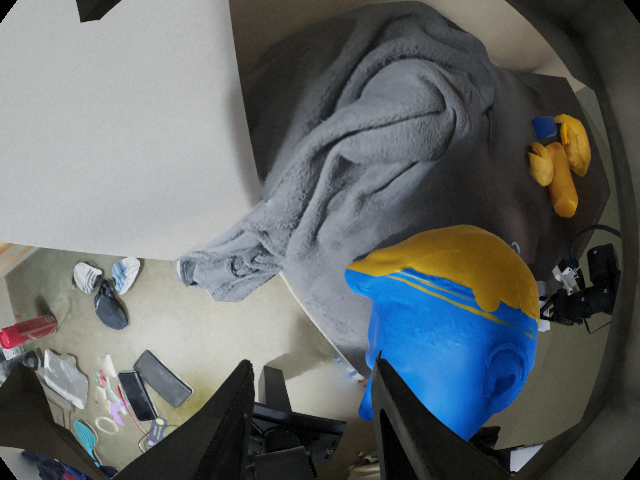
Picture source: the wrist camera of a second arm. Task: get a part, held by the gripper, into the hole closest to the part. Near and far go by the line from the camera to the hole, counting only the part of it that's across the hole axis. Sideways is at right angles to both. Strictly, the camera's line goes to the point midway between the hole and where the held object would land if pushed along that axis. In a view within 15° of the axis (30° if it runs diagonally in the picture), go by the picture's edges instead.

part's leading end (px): [540, 303]
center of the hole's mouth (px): [541, 298]
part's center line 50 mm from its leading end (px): [541, 322]
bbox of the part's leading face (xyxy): [533, 300, 547, 306]
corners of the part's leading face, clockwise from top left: [533, 303], [540, 300], [547, 302], [541, 306]
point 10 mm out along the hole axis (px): [541, 302]
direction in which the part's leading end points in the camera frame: [0.28, -0.82, 0.50]
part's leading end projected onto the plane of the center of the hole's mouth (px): [539, 298]
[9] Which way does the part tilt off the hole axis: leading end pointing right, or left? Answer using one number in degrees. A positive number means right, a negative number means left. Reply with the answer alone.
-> 8
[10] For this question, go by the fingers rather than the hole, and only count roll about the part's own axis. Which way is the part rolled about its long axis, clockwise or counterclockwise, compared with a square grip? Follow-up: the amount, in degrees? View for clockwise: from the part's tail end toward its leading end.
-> Unclear from this view: somewhere between 28° clockwise and 12° counterclockwise. A closer look or another angle would help.
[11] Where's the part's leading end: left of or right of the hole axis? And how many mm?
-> Hard to tell from this view: somewhere between 5 mm left and 6 mm right. A closer look or another angle would help.
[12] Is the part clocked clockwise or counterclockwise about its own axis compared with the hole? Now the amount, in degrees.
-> Can't tell exactly from this view: probably between 8° clockwise and 31° counterclockwise. I'd look again from closer, or from another side.
